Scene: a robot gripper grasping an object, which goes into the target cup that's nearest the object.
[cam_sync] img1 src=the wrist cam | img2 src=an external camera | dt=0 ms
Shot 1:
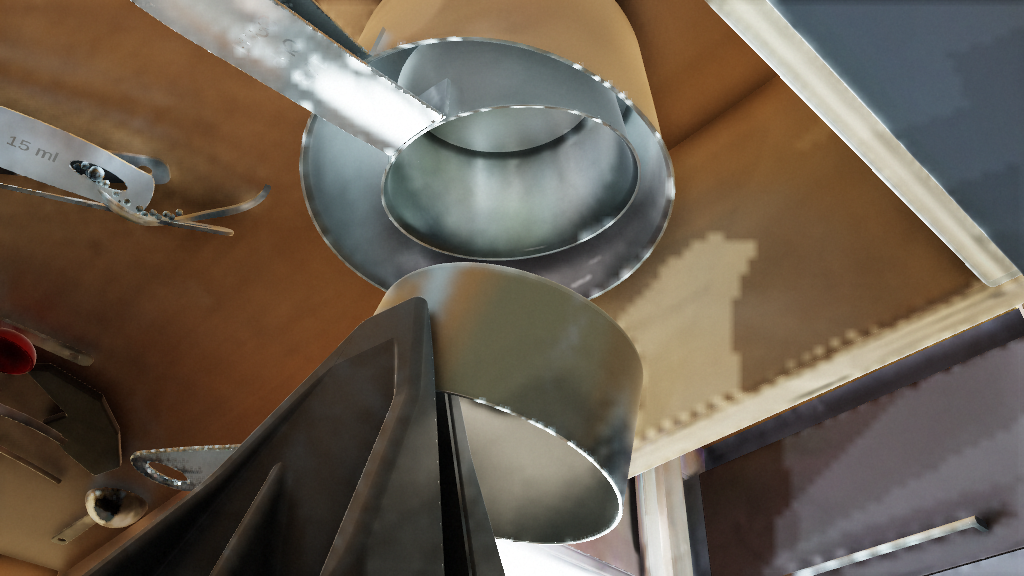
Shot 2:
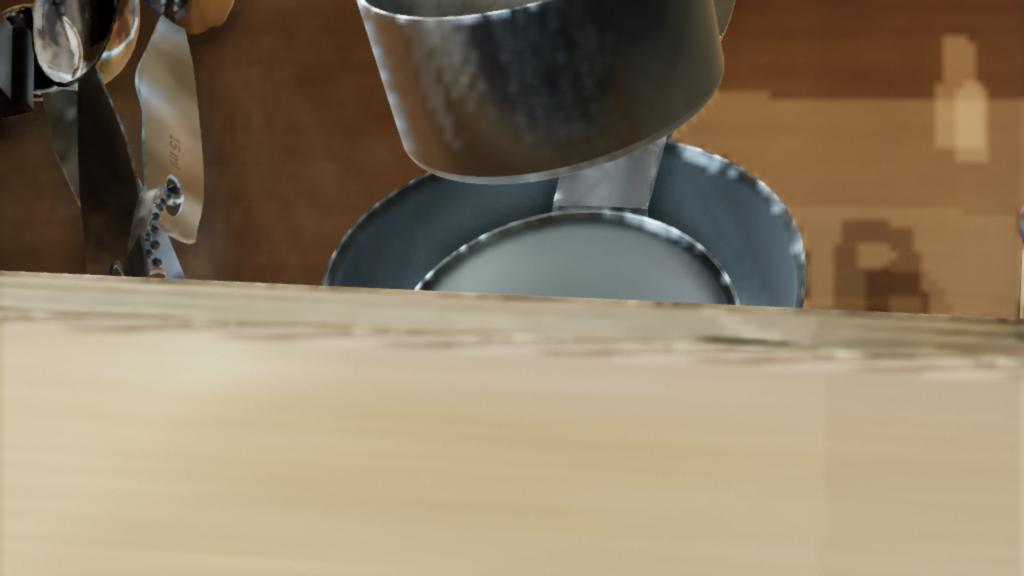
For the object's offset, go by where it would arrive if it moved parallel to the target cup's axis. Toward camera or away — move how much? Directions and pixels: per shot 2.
6.1 mm away from the camera.
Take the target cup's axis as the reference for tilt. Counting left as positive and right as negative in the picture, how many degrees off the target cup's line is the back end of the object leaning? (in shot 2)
8.0°
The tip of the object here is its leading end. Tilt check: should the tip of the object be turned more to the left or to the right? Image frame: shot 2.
left
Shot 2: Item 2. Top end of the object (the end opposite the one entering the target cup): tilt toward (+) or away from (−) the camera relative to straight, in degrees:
-10.3°
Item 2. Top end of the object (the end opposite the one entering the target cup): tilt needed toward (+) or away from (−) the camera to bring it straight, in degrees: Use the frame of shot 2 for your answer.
10.3°
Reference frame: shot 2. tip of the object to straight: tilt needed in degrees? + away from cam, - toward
+10.3°
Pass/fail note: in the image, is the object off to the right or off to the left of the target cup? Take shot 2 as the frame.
Off to the right
